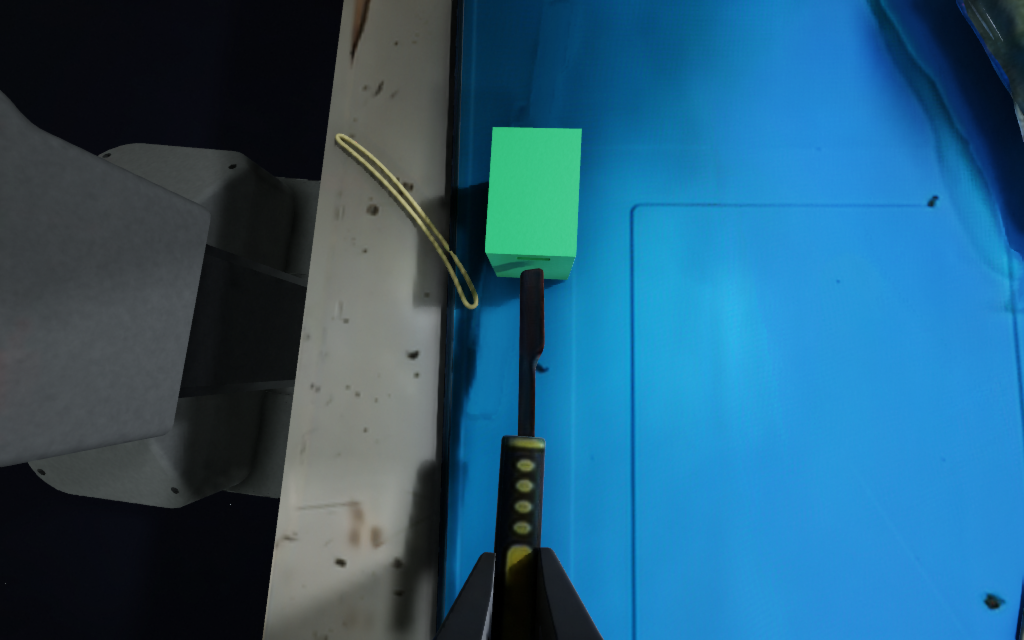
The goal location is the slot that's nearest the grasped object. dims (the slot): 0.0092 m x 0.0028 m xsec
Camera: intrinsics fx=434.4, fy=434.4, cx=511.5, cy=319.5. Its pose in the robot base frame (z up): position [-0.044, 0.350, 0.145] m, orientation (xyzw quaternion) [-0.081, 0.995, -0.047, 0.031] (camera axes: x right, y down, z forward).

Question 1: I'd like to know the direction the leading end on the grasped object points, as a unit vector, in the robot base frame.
[0.11, -0.99, -0.13]

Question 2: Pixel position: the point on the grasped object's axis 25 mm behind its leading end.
(528,359)

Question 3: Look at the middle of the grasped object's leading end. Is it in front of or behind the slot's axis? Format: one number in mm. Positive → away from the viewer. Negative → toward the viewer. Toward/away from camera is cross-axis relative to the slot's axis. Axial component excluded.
2

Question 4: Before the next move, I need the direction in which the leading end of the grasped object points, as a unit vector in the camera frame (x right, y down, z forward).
[0.06, -0.97, 0.22]

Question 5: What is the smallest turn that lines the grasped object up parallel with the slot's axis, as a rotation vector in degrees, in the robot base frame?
[-7, -1, 0]

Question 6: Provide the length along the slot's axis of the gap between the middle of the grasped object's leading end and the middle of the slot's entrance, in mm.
2

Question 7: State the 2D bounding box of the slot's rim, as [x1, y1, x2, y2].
[516, 257, 550, 260]

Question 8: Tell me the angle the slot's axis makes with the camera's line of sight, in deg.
76

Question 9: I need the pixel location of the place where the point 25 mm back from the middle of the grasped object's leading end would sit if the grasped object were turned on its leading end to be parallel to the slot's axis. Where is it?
(527,360)

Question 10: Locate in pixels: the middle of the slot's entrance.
(533,258)

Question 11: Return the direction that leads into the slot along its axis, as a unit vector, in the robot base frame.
[0.11, -0.99, 0.00]

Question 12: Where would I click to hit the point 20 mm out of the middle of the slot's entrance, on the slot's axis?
(529,332)

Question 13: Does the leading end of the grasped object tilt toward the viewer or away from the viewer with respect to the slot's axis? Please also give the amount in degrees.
7° away

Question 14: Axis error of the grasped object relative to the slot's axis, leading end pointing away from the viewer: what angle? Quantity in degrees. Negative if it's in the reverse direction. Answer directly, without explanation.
7

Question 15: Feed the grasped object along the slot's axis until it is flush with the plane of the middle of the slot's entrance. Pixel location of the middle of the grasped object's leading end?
(533,260)

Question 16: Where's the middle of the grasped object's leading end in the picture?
(532,268)
